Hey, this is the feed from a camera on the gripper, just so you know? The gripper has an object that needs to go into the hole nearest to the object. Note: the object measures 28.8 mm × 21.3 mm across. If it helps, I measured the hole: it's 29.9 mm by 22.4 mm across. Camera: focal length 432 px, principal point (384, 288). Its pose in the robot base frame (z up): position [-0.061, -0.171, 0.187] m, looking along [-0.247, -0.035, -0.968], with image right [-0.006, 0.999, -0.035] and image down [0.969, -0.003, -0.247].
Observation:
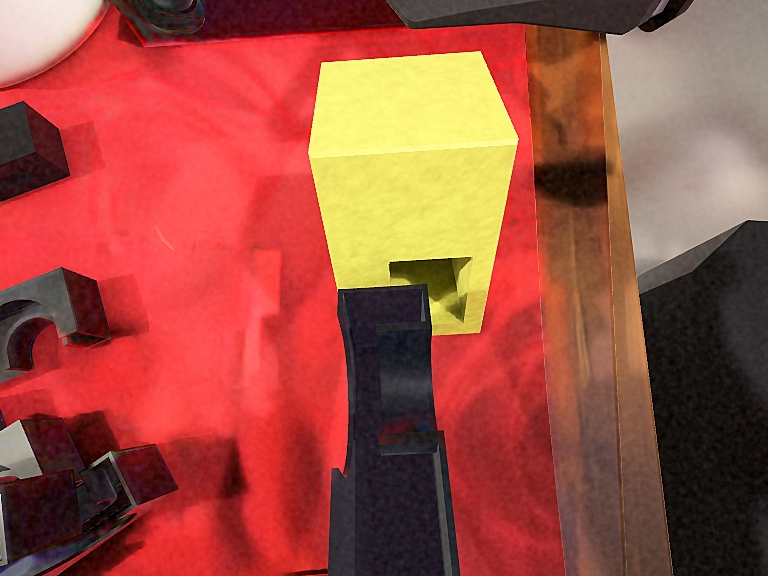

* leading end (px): (385, 318)
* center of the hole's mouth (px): (429, 295)
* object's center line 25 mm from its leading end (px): (389, 410)
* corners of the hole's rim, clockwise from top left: (388, 261), (473, 256), (463, 322), (392, 327)
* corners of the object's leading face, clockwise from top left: (338, 289), (427, 283), (424, 342), (351, 346)
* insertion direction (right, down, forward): [-0.03, -0.76, 0.65]
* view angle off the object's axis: 58°
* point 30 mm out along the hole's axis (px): (441, 389)
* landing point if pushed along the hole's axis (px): (384, 286)
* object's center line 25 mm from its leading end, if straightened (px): (389, 406)
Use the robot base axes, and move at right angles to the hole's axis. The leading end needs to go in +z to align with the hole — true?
no
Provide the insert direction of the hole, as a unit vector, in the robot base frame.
[-0.90, -0.05, -0.44]
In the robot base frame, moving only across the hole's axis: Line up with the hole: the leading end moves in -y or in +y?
+y
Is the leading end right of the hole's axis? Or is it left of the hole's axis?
left
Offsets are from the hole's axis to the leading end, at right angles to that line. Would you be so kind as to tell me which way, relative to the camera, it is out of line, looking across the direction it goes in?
Toward the camera
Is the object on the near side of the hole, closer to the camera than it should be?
Yes
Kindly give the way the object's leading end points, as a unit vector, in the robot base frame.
[-0.93, -0.05, -0.37]
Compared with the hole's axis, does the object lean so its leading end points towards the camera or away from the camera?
towards
